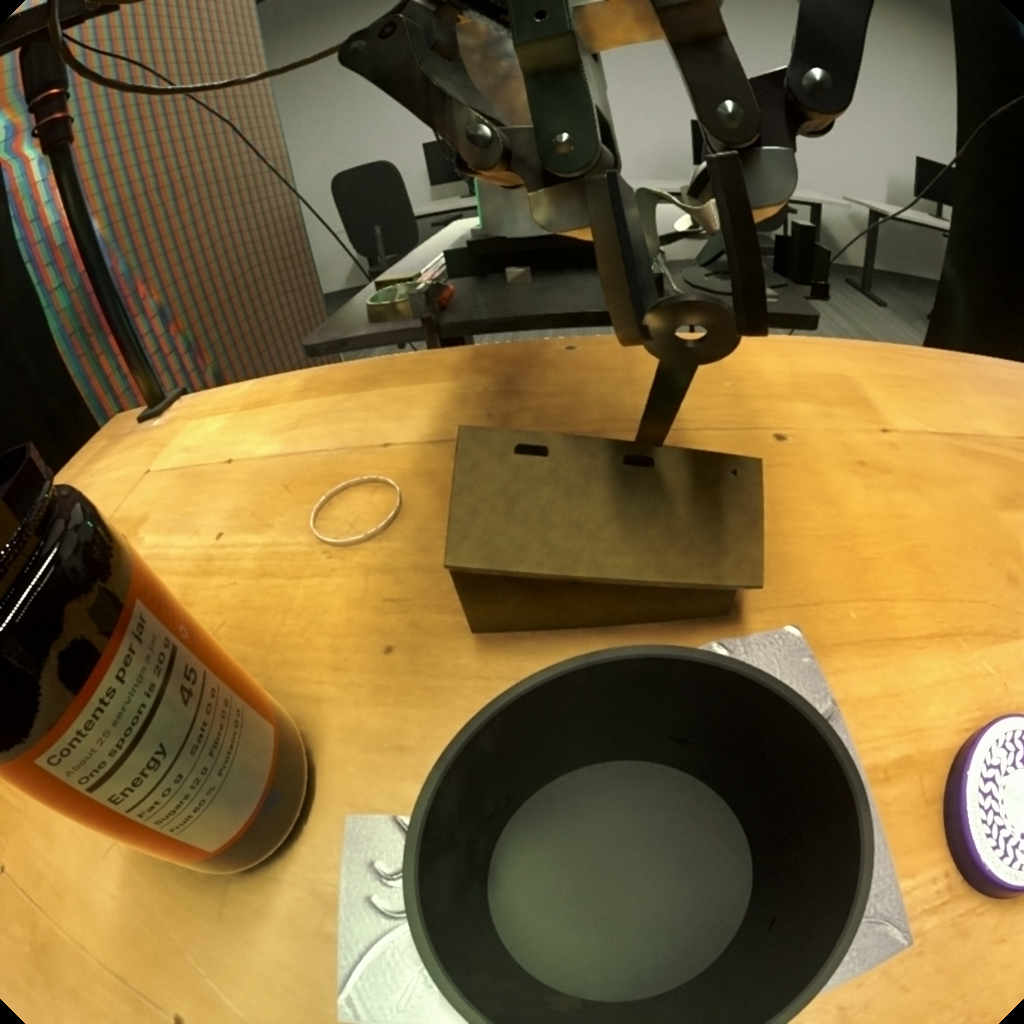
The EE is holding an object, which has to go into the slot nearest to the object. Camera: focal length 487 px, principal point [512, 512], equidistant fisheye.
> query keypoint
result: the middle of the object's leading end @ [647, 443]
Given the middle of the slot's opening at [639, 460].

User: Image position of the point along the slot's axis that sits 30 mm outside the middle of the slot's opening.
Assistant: [673, 427]
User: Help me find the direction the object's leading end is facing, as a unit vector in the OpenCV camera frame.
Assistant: [0.04, 0.37, 0.93]
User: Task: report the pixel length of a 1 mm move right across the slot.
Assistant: 3.1
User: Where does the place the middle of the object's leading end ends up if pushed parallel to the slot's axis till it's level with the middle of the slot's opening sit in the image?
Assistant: [638, 453]
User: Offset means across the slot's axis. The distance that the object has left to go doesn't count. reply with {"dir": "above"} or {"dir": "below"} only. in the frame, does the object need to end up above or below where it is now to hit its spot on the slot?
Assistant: {"dir": "below"}
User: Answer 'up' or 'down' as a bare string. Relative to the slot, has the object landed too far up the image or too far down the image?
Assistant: up
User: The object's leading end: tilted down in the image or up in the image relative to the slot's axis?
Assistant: down
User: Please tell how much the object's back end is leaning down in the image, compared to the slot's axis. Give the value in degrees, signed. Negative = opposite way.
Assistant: -12
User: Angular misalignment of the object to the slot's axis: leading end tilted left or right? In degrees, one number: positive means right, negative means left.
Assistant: 4
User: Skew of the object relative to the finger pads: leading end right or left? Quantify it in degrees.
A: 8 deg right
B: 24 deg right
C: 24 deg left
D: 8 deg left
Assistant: C
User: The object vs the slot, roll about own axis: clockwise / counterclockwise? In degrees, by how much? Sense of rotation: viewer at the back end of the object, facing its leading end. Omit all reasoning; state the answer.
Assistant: 6 deg clockwise
